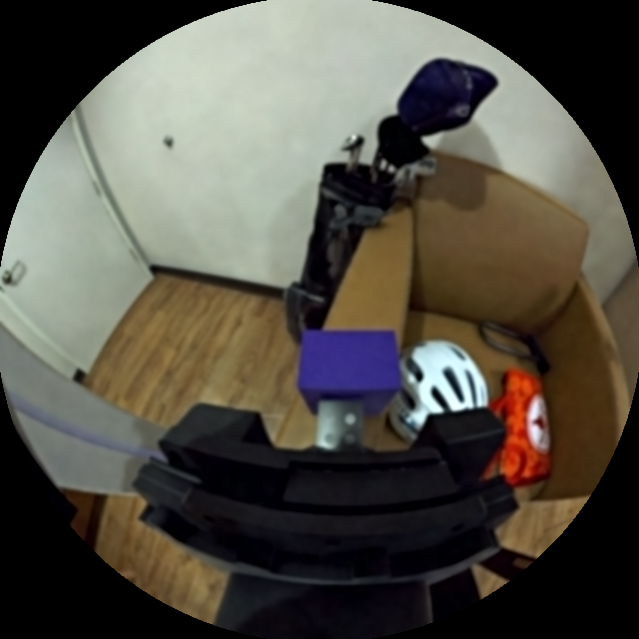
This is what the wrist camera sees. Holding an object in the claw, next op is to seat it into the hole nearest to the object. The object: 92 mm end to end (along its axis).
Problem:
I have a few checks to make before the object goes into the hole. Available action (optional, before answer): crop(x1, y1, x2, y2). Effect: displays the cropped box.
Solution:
crop(300, 370, 400, 470)
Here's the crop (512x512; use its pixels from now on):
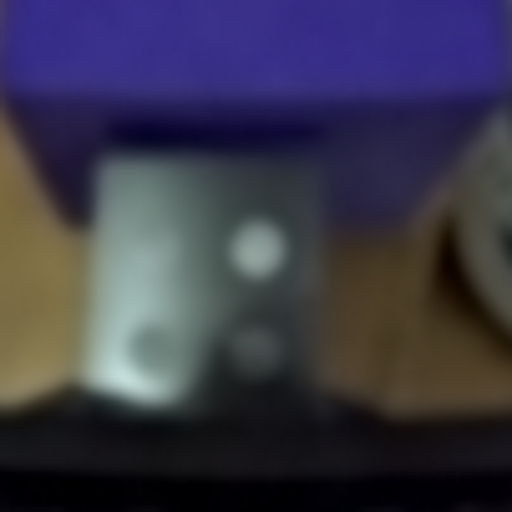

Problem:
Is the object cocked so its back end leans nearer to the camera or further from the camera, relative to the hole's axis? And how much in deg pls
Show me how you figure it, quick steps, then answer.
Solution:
If it were straight, the object would be seen about 75° from end-on
It's seen about 75° from end-on
Its back end leans 75 - 75 = 0°
Answer: 0°
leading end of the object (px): (209, 161)
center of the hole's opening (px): (216, 131)
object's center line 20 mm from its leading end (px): (205, 294)
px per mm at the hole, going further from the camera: 1.9
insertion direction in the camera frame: [0.06, -0.81, 0.59]
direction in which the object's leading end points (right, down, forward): [0.06, -0.80, 0.59]
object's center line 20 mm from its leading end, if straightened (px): (206, 294)
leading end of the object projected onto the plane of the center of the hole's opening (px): (210, 139)
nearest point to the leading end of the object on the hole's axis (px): (215, 154)
